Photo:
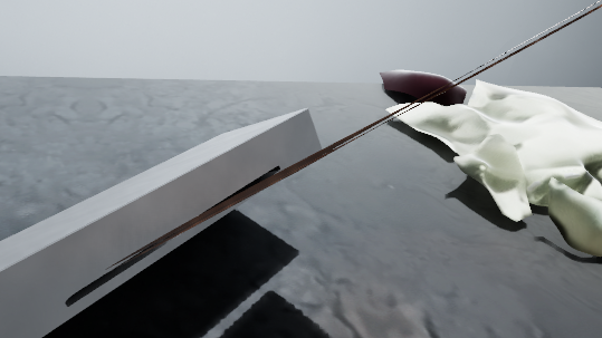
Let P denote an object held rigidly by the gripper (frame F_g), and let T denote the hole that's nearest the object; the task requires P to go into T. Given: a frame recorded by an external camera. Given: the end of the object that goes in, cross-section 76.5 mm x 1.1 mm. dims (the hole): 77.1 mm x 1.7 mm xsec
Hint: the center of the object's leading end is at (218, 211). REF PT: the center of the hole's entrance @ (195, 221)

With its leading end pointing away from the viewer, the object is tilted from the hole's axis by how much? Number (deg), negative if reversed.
-1
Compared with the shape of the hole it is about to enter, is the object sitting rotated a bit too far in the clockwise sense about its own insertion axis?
Yes
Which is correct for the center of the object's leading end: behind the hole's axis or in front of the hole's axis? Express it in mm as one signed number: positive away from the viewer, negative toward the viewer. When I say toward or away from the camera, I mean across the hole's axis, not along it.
+2.5
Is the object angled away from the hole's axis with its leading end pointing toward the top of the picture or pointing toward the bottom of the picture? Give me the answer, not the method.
Down
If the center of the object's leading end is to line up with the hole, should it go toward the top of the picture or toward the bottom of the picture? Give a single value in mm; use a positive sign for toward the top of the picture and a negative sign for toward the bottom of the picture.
-1.4
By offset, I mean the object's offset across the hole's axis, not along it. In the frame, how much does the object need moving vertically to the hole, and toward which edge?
1.4 mm, toward the bottom edge
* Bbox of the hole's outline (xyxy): [65, 169, 280, 302]
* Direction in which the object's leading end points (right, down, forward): [-0.67, 0.37, 0.64]
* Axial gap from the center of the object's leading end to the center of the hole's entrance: 6.4 mm
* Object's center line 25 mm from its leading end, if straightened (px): (299, 199)
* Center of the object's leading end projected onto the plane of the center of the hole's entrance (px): (201, 214)
